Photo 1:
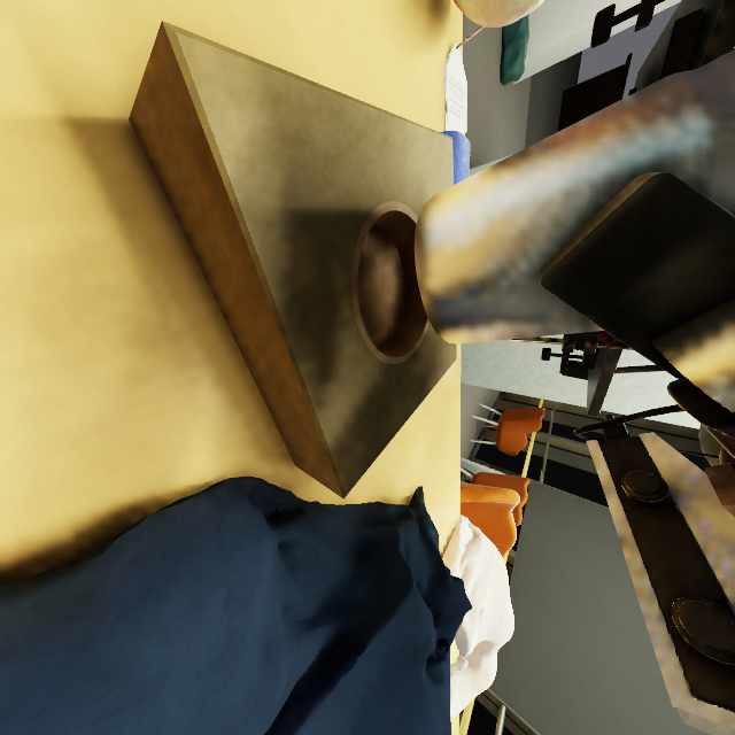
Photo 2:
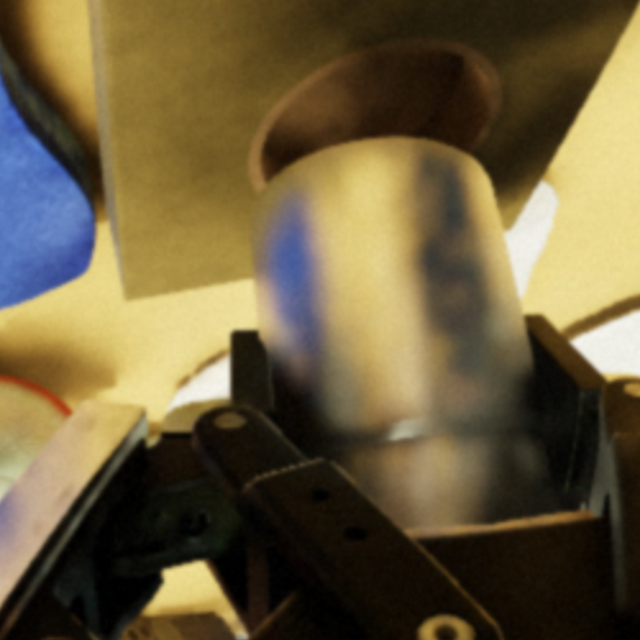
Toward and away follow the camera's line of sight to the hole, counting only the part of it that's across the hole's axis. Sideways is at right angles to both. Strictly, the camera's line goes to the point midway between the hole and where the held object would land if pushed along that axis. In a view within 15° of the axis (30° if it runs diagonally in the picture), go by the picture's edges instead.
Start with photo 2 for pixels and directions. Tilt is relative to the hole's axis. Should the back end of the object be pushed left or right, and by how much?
Right, 12°

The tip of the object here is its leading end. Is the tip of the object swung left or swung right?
It's swung right.

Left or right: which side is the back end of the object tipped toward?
Left

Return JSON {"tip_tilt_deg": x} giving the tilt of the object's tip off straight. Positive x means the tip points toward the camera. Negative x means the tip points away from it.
{"tip_tilt_deg": 5}

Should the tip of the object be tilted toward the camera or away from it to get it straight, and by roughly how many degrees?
Away from the camera, 5°

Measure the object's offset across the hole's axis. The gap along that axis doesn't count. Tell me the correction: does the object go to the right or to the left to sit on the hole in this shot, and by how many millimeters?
To the right, 7.0 millimeters
